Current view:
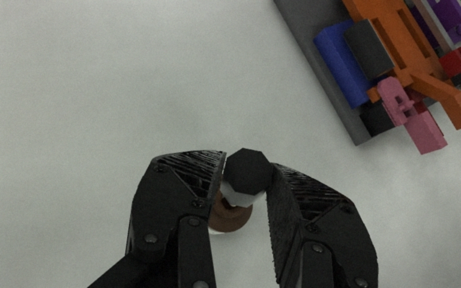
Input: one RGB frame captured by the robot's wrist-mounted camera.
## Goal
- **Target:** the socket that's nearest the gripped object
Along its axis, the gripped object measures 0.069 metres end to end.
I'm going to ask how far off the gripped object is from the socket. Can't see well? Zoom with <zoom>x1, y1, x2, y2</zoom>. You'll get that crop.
<zoom>190, 150, 290, 250</zoom>
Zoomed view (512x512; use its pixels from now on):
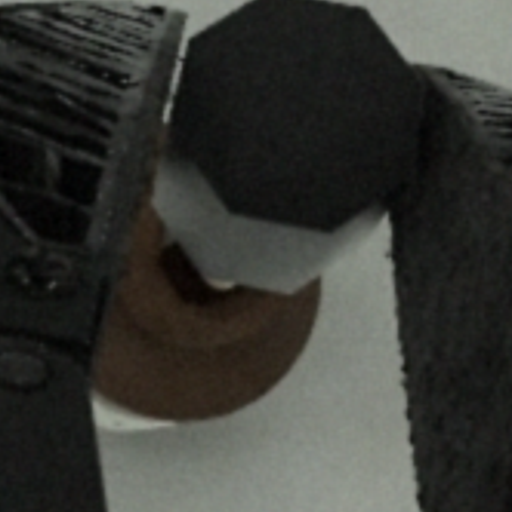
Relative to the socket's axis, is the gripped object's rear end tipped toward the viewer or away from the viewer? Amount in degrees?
9 degrees toward
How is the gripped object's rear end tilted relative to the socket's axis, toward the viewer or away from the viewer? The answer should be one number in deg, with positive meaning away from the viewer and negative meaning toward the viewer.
-9
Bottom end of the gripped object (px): (220, 274)
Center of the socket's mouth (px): (214, 254)
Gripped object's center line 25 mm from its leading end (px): (243, 226)
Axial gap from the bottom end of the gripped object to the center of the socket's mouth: 1 mm
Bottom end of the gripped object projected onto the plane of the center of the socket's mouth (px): (218, 275)
